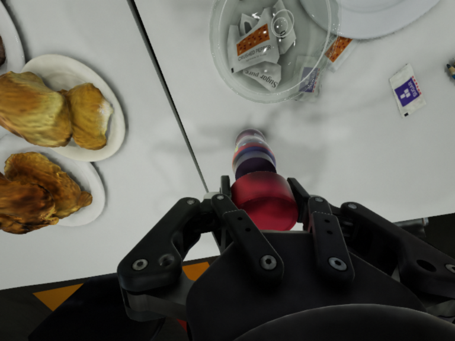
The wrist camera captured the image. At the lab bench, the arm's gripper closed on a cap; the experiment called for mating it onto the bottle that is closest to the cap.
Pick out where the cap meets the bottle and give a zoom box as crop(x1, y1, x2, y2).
crop(210, 140, 330, 260)
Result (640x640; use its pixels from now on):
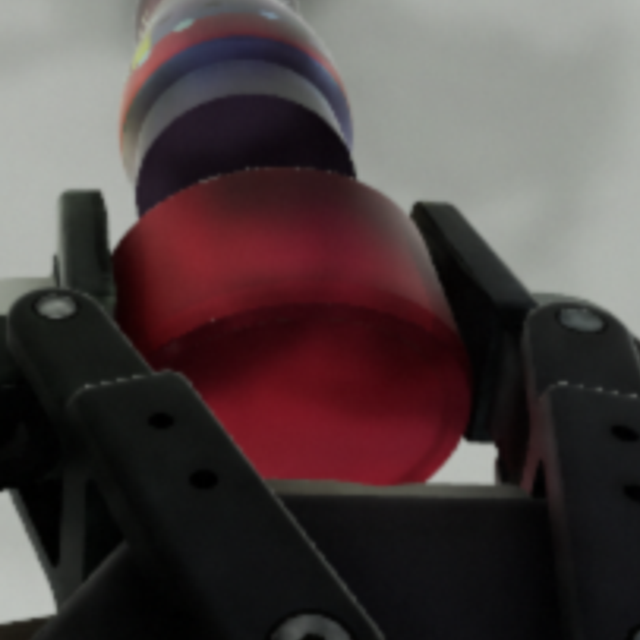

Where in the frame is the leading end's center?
(261, 293)

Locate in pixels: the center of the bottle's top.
(244, 195)

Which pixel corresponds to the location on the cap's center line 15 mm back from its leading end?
(273, 364)

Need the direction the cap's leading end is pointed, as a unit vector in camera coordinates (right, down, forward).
[0.01, -0.59, 0.80]

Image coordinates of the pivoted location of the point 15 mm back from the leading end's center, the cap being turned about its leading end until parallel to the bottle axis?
(271, 350)

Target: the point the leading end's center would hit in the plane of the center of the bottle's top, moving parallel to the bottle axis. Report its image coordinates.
(244, 193)

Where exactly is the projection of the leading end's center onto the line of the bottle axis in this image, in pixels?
(262, 295)

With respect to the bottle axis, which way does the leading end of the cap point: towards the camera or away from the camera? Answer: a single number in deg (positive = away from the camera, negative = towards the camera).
-11
